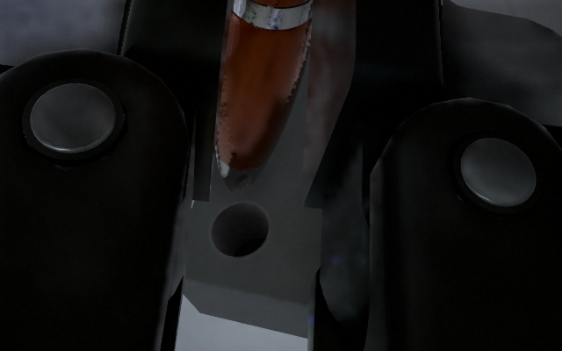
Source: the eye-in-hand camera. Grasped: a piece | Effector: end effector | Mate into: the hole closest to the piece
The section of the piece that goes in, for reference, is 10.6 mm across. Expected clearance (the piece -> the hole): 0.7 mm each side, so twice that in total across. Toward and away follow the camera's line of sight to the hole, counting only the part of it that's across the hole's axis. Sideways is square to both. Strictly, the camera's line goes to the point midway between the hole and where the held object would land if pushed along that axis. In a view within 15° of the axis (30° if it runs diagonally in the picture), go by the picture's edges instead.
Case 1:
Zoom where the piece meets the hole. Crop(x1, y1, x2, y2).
crop(60, 60, 330, 330)
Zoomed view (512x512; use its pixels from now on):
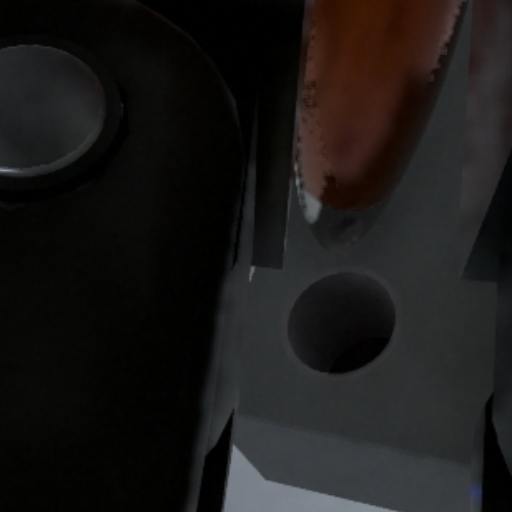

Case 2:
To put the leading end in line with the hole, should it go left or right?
left

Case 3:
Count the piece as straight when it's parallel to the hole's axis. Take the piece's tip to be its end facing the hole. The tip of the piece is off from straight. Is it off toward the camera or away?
away

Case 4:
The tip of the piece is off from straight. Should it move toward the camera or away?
toward

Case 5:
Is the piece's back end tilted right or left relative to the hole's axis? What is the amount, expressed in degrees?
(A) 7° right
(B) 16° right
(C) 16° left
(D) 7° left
B

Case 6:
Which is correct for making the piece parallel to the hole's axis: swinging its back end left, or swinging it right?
left

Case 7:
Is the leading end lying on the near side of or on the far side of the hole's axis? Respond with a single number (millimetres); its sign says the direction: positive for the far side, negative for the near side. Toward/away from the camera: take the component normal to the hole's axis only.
+4
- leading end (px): x=335, y=236
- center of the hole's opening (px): x=341, y=321
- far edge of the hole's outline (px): x=319, y=279
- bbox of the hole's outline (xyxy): [287, 272, 395, 373]
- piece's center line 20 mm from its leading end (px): x=355, y=135
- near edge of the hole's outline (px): x=363, y=366

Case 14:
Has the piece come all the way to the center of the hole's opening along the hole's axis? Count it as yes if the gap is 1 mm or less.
no
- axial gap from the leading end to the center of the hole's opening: 9 mm
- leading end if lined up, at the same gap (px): x=321, y=285
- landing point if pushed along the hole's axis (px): x=353, y=274
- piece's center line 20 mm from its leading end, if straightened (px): x=281, y=127
